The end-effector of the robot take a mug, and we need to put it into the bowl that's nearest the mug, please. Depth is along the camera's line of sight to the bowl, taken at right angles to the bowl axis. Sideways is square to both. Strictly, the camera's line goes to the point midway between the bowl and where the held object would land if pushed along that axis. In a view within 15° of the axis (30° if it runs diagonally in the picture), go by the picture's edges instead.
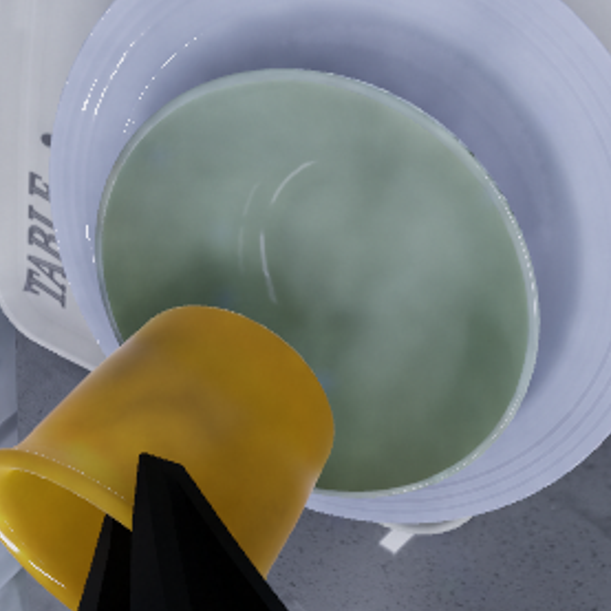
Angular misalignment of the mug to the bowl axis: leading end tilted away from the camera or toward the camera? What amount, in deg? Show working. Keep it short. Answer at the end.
If it were straight, the mug would be seen about 45° from end-on
It's seen about 50° from end-on
Its back end leans 50 - 45 = 5° away from the camera, so its leading end points toward the camera
Answer: toward, 5°
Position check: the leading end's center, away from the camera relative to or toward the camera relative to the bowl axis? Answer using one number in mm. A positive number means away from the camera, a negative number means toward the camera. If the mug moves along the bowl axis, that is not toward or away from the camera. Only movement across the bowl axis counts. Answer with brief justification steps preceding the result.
Leading end at [231, 399], bowl at [292, 314]
Gap along the axis ≈ 11.6 mm
Pushed straight in, it lands at [247, 379]
Its miss has a component of 78.2 px away from the camera
Scale that way ≈ 2.59 px/mm
Offset = 78.2 / 2.59 = 30.2 mm
Answer: 30.2
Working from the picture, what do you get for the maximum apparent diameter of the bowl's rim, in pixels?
456 px
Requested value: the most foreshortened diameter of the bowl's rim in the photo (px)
376 px
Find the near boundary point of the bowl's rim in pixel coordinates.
[437, 134]
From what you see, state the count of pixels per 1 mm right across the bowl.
3.5
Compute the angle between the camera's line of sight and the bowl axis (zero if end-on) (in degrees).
35°
